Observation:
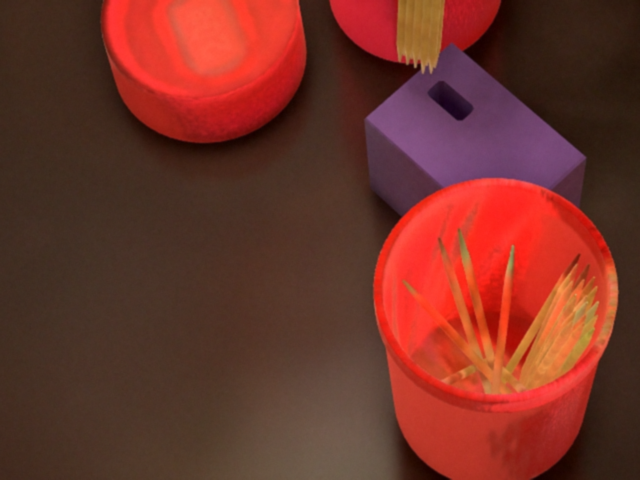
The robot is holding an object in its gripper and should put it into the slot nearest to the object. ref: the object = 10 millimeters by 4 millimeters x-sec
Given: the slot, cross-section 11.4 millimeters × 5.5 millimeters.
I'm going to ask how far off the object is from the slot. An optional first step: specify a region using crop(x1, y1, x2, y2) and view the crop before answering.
crop(310, 0, 490, 180)
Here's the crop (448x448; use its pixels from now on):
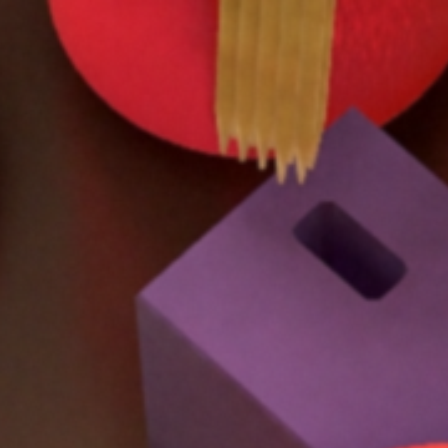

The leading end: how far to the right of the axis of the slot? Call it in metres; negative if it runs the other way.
-0.0077

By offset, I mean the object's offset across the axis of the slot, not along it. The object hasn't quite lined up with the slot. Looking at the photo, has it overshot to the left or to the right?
It has overshot to the left.

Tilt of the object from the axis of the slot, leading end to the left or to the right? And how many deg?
3° left

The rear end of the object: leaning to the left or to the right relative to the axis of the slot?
right

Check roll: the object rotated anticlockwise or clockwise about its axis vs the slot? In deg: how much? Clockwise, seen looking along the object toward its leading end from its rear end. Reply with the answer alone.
17° anticlockwise

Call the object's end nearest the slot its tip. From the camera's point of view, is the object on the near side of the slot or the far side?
The far side.

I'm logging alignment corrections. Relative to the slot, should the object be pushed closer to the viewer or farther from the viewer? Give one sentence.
It should be pushed closer to the viewer.

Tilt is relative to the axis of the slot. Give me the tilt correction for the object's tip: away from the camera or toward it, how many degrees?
Away from the camera, 3°

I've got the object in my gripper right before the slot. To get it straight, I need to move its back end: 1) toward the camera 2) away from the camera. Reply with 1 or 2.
1

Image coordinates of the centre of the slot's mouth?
(349, 250)

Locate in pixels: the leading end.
(266, 164)

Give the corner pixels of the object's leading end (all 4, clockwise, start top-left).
(232, 134), (314, 172), (301, 194), (218, 156)

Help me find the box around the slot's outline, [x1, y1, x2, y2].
[286, 195, 413, 306]

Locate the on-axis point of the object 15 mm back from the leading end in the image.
(272, 75)

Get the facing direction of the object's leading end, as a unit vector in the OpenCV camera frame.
[0.01, 0.46, 0.89]

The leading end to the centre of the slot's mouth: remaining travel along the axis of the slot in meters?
0.0097 m

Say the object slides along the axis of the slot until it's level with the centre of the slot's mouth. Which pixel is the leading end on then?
(268, 215)
